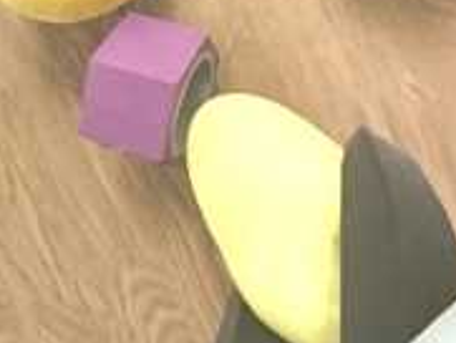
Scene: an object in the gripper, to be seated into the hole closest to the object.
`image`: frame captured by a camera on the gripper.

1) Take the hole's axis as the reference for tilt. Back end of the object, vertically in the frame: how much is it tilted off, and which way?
30°, down
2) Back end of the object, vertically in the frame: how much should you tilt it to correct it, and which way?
30°, up
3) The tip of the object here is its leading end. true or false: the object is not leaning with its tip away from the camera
false
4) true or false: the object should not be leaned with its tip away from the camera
true
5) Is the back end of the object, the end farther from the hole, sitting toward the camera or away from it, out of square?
Toward the camera
